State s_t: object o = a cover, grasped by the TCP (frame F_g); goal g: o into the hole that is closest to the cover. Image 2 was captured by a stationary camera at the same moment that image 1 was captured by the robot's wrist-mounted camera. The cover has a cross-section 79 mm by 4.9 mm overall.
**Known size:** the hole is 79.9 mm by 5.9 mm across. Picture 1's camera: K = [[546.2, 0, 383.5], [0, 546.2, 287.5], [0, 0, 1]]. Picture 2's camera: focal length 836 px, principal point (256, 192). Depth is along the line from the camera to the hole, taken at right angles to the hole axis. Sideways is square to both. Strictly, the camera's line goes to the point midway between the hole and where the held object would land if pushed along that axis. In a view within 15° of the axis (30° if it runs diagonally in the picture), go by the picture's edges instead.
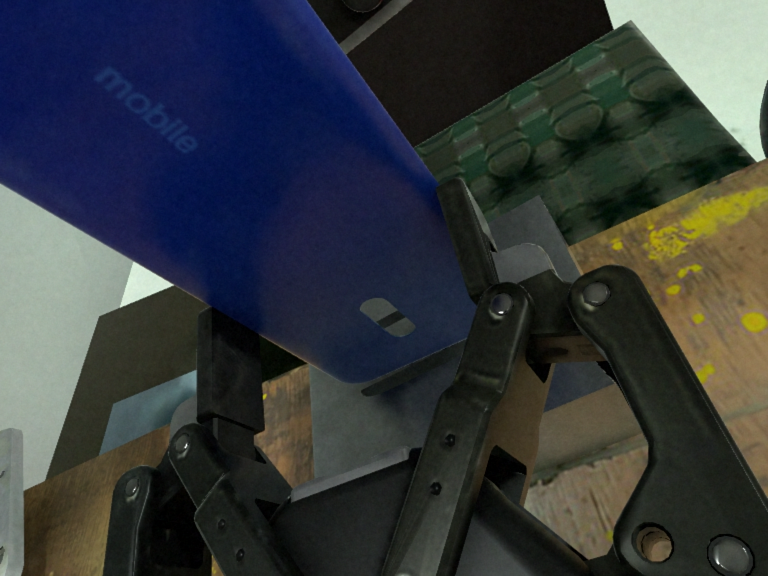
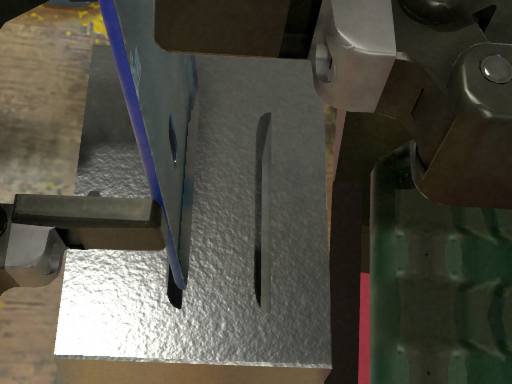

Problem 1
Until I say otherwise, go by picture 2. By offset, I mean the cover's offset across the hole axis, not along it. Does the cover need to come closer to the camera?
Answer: Yes.
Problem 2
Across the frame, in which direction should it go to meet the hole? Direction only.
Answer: left
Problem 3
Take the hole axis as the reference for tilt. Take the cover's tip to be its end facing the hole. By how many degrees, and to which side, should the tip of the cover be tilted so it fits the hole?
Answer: 5° to the left
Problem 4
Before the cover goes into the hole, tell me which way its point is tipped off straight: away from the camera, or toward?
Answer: Away
